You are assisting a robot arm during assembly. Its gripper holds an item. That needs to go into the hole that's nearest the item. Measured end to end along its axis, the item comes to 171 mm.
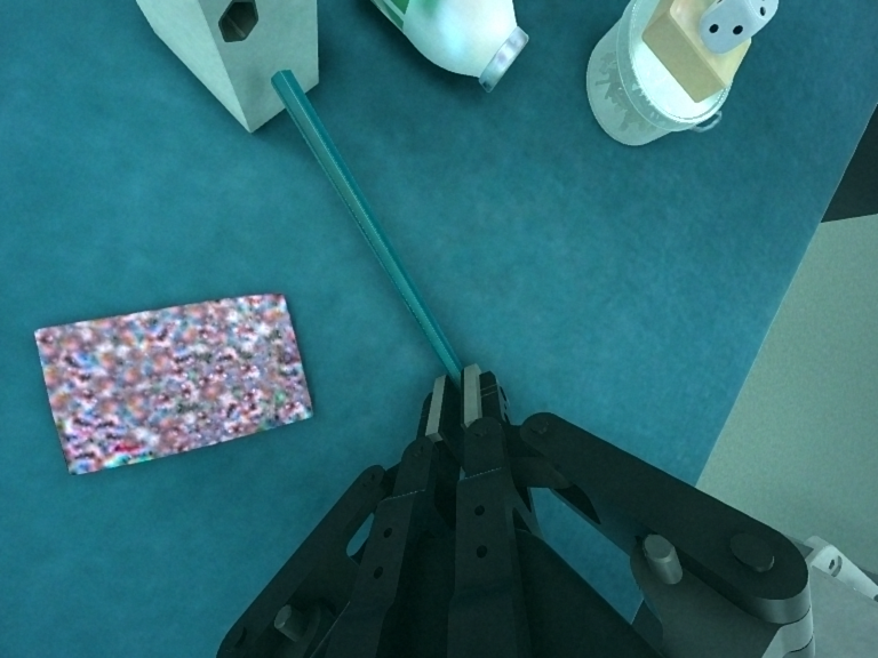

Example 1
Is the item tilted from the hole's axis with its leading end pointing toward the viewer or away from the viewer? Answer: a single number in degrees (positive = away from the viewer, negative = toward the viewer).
-6.2

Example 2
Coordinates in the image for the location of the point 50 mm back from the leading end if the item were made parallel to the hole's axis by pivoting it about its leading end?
(396, 209)

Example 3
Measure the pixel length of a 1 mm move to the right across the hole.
3.9

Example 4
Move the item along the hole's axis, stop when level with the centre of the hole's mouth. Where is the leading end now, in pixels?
(253, 44)

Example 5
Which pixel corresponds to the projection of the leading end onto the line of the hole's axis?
(269, 55)

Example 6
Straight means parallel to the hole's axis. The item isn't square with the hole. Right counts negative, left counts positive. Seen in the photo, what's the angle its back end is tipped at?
13.1°

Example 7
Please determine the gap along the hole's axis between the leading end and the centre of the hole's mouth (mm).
10 mm

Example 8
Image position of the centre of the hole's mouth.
(239, 21)

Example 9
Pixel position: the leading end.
(279, 75)

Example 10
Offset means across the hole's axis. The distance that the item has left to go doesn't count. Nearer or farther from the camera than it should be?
farther

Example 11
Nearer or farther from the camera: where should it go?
nearer
